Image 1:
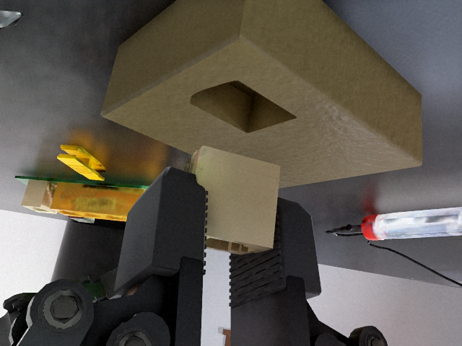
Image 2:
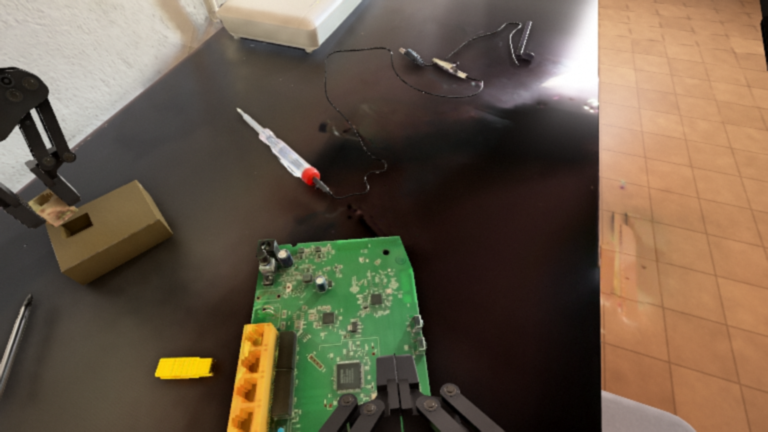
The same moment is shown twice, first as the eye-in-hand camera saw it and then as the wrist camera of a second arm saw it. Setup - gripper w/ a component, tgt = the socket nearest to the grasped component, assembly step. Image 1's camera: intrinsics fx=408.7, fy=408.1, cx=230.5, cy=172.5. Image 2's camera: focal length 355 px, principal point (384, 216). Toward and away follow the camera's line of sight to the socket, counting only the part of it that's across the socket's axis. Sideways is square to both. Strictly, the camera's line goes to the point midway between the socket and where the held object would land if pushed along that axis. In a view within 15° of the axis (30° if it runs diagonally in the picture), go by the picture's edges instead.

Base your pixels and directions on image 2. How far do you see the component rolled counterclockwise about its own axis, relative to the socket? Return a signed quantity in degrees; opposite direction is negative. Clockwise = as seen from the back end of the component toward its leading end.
21

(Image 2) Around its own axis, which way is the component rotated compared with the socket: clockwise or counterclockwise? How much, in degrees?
21 deg counterclockwise

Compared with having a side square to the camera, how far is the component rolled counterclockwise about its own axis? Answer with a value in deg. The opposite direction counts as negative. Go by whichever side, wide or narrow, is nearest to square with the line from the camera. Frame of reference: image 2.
5

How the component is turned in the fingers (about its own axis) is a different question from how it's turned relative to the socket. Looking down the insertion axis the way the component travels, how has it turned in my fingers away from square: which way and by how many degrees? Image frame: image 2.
Counterclockwise, 9 degrees

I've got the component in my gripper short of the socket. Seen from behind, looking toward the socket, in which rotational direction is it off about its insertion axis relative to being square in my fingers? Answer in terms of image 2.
Counter-clockwise

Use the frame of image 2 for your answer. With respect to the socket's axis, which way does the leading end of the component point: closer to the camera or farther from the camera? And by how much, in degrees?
2 deg closer

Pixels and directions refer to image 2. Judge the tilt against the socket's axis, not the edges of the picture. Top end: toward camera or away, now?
away
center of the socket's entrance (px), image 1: (240, 108)
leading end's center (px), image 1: (229, 166)
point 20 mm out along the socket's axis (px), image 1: (226, 200)
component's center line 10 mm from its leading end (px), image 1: (222, 214)
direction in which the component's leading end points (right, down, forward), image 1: [0.12, -0.93, 0.34]
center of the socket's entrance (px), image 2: (75, 225)
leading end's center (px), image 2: (61, 215)
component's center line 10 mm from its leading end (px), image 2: (49, 206)
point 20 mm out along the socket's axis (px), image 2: (53, 208)
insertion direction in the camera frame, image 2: [0.02, 0.59, 0.81]
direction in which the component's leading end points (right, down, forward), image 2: [0.04, 0.61, 0.79]
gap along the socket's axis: 12.9 mm
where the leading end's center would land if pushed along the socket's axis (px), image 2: (75, 226)
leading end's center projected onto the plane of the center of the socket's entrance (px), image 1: (238, 108)
